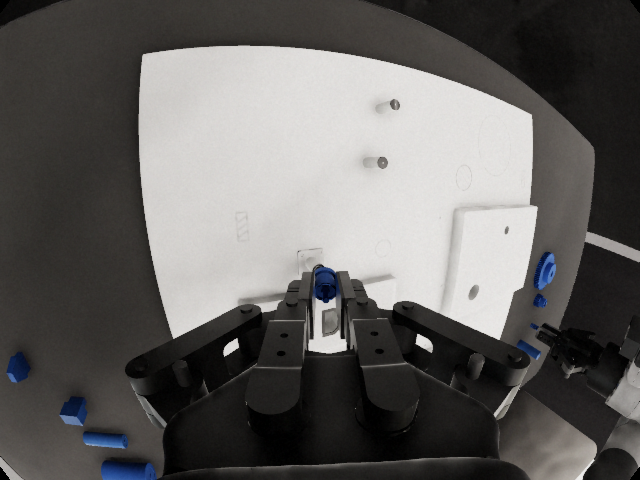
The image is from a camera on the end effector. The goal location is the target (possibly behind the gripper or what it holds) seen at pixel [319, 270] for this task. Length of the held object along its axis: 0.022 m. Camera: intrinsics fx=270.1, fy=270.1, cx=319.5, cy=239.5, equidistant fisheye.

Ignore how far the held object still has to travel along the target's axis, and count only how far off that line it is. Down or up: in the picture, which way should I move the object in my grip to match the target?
up
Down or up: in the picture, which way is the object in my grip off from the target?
down
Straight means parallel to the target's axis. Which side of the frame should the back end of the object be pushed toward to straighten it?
Right
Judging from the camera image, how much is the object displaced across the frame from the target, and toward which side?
2.0 mm toward the right
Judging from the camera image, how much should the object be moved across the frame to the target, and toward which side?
2.0 mm toward the left
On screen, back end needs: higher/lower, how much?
Higher, 12.9°
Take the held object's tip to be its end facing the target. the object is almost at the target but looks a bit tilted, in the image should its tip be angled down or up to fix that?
its tip should be angled down.
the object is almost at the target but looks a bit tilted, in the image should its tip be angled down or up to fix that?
its tip should be angled down.
